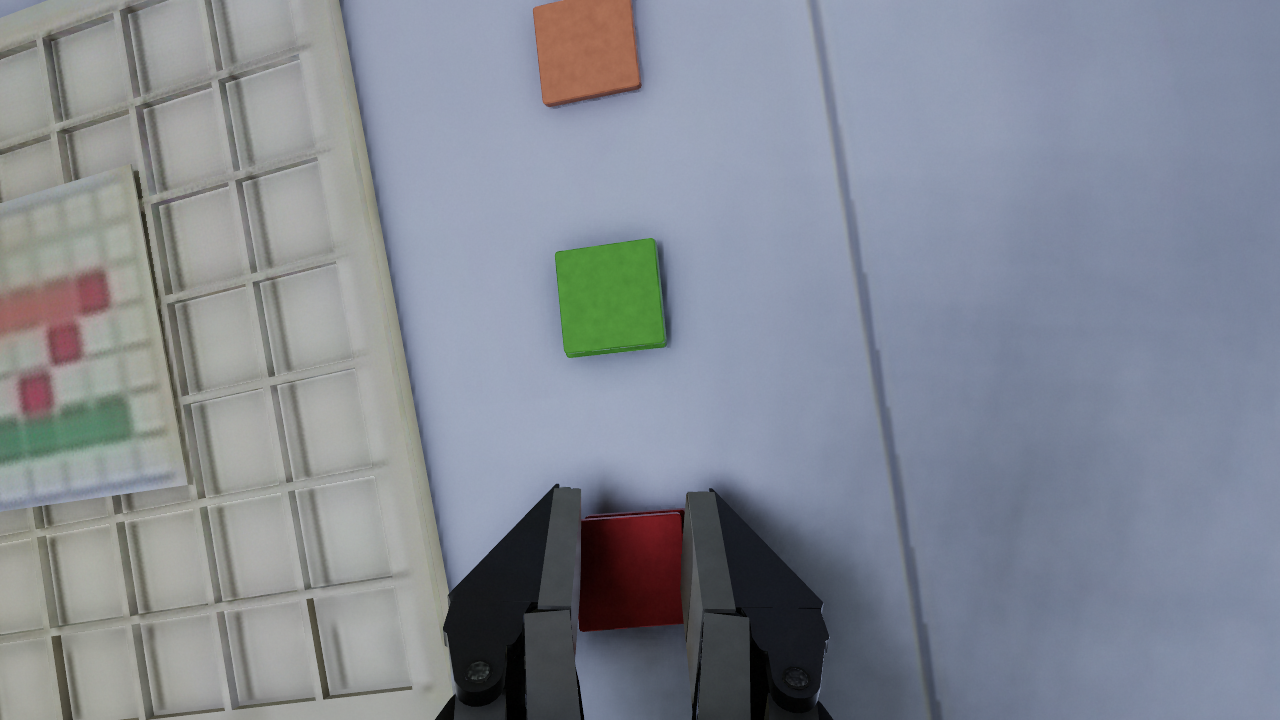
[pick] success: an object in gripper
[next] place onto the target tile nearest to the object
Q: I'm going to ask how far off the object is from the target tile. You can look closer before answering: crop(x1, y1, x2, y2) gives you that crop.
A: crop(550, 470, 770, 690)
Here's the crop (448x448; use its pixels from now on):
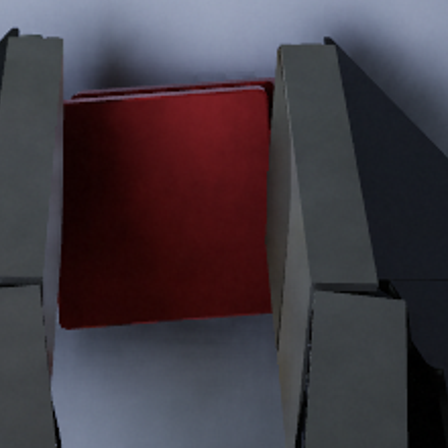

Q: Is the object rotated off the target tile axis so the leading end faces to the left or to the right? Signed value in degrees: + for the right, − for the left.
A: -15

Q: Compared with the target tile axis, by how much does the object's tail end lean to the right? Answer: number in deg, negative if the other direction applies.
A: 15

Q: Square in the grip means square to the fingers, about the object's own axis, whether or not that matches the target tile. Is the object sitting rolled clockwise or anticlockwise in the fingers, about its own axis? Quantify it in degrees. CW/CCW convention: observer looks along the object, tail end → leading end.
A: anticlockwise, 5°

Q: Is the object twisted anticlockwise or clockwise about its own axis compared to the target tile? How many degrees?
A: clockwise, 2°

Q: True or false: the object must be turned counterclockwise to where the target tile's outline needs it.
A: True
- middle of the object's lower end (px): (163, 203)
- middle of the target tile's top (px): (181, 194)
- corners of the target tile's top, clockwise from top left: (67, 94), (274, 79), (298, 298), (89, 307)
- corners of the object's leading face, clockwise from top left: (46, 100), (264, 84), (280, 305), (60, 323)
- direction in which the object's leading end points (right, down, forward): [-0.04, 0.05, 1.00]
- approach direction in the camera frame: [0.22, 0.02, 0.97]
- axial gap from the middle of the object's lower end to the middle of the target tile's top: 6.3 mm
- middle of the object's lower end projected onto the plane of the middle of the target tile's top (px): (175, 190)
